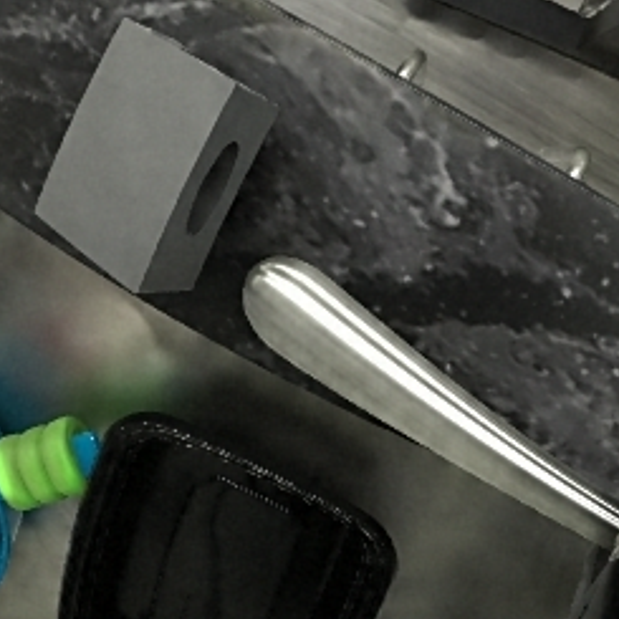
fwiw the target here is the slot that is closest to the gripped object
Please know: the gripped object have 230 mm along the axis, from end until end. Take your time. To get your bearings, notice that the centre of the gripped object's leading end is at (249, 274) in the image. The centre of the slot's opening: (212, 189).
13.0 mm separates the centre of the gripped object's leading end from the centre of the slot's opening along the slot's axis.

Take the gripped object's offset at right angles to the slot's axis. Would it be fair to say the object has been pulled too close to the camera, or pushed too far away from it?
pushed
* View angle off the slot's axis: 60 degrees

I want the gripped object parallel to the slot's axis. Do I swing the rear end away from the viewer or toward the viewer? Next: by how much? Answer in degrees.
0 degrees
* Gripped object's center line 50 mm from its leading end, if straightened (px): (439, 390)

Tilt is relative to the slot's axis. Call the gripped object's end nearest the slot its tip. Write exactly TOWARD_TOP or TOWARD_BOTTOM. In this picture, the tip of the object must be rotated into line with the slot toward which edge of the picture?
TOWARD_BOTTOM

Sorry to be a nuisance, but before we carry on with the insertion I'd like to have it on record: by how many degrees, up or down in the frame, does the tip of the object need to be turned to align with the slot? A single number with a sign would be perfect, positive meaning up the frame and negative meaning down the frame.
-5°
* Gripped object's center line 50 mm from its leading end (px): (429, 407)
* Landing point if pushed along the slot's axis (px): (206, 245)
